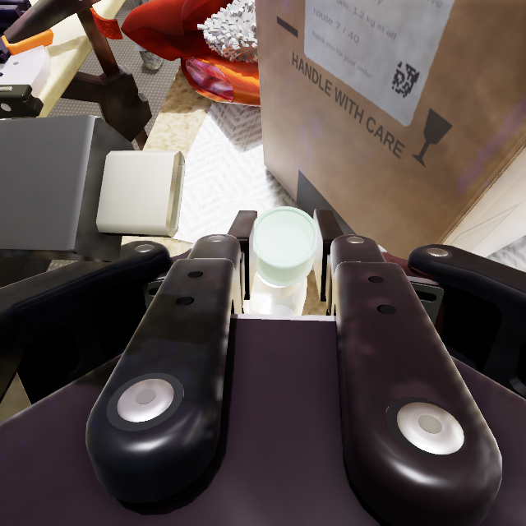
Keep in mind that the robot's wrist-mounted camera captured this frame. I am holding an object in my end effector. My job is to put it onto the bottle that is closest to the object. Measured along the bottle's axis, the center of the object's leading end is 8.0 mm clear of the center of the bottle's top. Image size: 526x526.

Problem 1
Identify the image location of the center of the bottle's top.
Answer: [278, 267]

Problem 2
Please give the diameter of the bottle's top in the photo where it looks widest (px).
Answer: 44

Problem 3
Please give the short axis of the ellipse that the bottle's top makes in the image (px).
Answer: 39

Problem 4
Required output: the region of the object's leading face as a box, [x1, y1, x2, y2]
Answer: [253, 233, 313, 286]

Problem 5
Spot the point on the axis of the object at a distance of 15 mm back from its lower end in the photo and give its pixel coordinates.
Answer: [284, 242]

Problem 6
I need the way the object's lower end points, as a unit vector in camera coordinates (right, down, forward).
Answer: [0.04, 0.40, 0.92]

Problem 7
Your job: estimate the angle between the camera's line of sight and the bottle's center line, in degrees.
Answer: 26

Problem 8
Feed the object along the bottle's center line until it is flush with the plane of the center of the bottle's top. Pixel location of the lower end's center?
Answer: [282, 267]

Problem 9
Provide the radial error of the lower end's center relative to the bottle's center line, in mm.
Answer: 2.0
